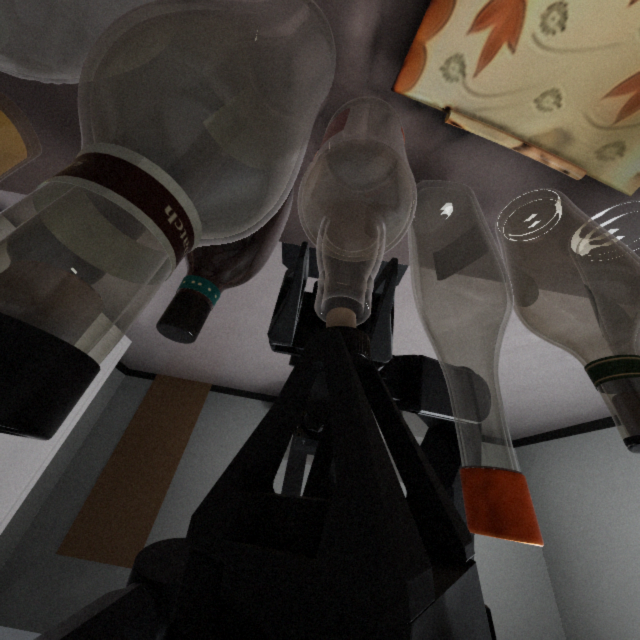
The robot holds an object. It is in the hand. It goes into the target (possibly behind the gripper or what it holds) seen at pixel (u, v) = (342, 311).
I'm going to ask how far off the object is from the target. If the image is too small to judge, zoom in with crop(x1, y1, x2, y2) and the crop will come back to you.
crop(290, 260, 390, 360)
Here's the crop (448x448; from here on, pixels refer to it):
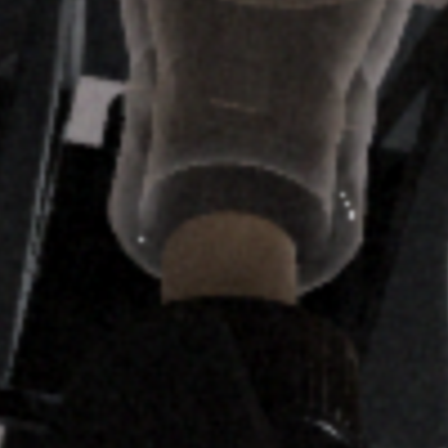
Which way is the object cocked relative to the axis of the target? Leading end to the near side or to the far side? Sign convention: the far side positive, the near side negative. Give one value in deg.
-2
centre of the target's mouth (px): (233, 229)
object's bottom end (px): (229, 247)
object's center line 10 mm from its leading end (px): (228, 321)
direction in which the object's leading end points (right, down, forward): [0.06, -0.83, 0.55]
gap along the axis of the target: 3 mm
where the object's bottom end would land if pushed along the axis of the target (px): (231, 228)
